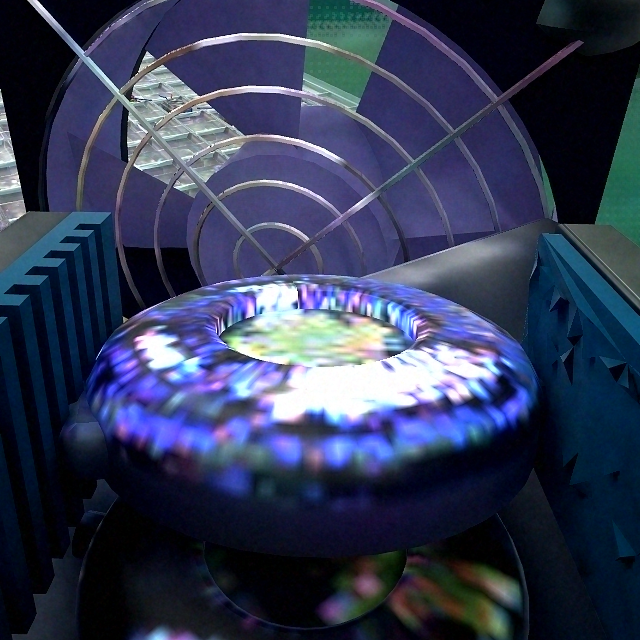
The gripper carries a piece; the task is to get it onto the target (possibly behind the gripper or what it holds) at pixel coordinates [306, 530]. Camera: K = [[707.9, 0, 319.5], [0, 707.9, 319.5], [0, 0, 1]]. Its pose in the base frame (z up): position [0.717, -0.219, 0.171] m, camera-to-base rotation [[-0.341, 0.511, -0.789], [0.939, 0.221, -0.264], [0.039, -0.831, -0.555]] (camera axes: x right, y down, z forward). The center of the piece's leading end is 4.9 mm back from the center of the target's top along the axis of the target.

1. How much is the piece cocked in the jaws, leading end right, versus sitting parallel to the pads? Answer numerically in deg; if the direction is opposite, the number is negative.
0
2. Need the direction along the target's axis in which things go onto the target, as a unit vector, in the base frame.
[0.00, 0.00, -1.00]
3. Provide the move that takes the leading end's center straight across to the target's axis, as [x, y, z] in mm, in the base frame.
[9.3, 2.9, 0.0]
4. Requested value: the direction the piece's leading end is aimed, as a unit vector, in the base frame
[0.20, 0.08, -0.98]
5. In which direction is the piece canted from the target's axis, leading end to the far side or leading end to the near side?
Near side
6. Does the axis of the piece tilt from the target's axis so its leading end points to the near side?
Yes
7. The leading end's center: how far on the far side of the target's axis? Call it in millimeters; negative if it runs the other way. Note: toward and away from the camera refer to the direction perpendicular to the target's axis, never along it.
9.7
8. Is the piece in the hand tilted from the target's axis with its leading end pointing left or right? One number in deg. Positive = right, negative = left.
1
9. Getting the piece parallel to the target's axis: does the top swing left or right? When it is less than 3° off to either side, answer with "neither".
neither
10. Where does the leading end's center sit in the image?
[314, 426]
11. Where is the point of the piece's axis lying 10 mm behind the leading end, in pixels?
[316, 339]
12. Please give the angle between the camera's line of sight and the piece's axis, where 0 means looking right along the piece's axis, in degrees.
60°
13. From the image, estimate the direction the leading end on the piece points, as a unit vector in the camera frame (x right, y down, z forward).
[-0.03, 0.93, 0.36]
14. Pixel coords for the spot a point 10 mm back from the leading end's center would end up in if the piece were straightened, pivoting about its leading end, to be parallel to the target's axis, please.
[317, 350]
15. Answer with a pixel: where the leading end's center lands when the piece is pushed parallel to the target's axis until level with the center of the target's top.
[312, 460]
